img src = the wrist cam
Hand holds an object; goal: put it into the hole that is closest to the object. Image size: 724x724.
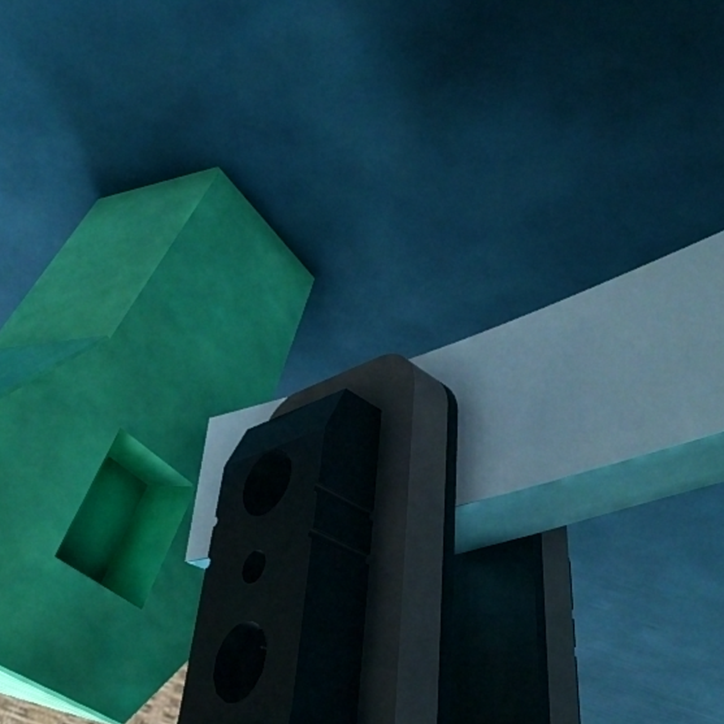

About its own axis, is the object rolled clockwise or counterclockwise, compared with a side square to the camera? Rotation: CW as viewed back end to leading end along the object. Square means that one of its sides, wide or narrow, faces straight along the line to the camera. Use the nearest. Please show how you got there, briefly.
Across its leading end, its midline runs from (238, 582) to (256, 442)
Square to the camera, that would run from (271, 581) to (224, 438)
So it's rolled about 34° clockwise
Answer: Clockwise
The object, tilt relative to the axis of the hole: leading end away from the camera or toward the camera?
Away
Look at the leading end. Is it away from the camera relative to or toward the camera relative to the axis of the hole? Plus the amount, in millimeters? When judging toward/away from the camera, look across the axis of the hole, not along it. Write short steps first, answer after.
Leading end at (247, 509), hole at (131, 518)
Gap along the axis ≈ 25.4 mm
Pushed straight in, it lands at (120, 502)
Its miss has a component of 12.7 px toward the camera
Scale that way ≈ 5.51 px/mm
Offset = 12.7 / 5.51 = 2.3 mm
Answer: Toward, 2.3 mm
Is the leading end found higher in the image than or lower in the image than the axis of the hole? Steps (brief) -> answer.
Leading end at (247, 509), hole at (131, 518)
Gap along the axis ≈ 25.4 mm
Pushed straight in, it lands at (120, 502)
Its miss has a component of 16.1 px up in the image
Scale that way ≈ 7.04 px/mm
Offset = 16.1 / 7.04 = 2.3 mm
Answer: Higher
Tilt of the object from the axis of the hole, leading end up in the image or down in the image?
Down
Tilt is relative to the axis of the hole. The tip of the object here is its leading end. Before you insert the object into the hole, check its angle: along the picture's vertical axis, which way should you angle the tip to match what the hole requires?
Up
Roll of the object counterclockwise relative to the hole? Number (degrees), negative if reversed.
+7
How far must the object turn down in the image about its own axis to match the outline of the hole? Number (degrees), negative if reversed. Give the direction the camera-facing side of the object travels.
-7
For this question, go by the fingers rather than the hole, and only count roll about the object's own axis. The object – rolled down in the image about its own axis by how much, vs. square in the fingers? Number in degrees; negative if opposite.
0
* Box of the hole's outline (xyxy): [54, 427, 196, 609]
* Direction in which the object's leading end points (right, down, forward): [-0.73, 0.34, 0.60]
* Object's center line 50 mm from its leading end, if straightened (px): (638, 531)
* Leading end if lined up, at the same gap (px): (258, 528)
